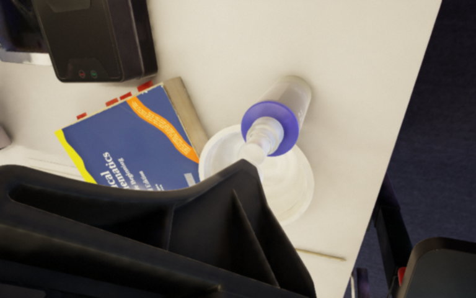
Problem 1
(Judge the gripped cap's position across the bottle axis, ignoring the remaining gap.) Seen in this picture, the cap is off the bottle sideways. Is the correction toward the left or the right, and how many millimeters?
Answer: Toward the left, 1.8 mm
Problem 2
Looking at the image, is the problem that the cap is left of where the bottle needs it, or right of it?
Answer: It's right of it.
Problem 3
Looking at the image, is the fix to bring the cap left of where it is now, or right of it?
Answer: The fix is to bring it left.
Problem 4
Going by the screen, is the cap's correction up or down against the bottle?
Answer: The correction is up on the screen.
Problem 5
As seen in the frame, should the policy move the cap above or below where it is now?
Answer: Above
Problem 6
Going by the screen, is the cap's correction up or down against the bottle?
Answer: The correction is up on the screen.
